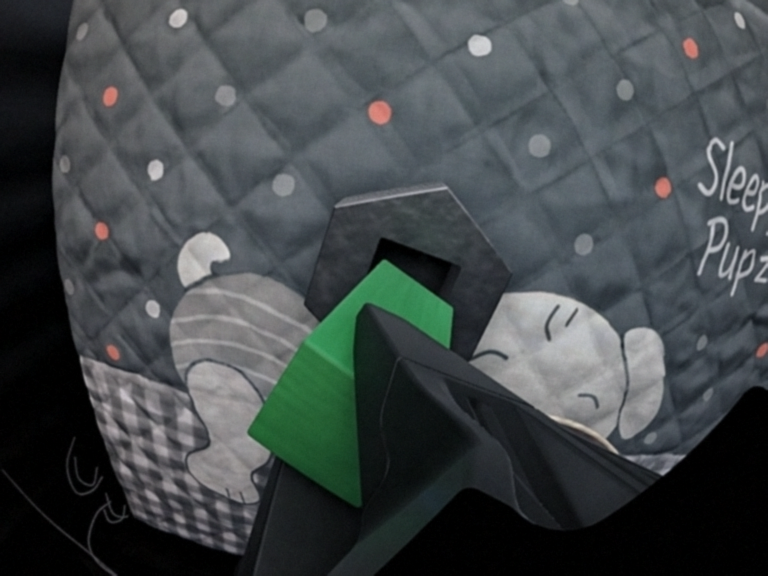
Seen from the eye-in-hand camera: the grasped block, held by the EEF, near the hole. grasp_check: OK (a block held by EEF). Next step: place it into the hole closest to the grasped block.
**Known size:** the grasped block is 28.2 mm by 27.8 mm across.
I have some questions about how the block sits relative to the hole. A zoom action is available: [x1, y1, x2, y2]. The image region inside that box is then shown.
[240, 160, 620, 540]
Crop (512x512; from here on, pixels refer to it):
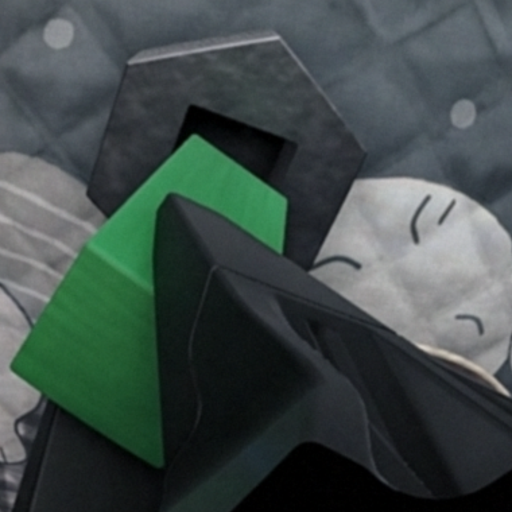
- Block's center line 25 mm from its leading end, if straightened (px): (206, 257)
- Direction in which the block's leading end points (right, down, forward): [0.20, -0.27, 0.94]
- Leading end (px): (210, 209)
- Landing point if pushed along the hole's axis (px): (210, 196)
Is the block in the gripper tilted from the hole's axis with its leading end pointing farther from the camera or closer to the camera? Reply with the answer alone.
Farther
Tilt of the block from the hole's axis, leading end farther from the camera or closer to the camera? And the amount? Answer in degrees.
4° farther
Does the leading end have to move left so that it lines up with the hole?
No
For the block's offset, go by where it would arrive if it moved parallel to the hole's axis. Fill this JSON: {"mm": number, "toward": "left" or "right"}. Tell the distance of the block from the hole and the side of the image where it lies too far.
{"mm": 3.4, "toward": "left"}
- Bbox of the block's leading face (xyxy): [135, 131, 288, 279]
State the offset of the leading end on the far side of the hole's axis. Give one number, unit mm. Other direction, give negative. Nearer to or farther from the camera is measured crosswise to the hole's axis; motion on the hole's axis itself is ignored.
6.2
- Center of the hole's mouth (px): (224, 174)
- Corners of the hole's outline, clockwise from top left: (189, 103), (299, 143), (256, 240), (153, 204)
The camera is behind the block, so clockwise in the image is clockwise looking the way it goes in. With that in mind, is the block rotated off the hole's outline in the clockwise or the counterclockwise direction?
It's rotated off in the clockwise direction.
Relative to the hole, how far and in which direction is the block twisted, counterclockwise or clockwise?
It's twisted 14° clockwise.
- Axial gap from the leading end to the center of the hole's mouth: 8.2 mm
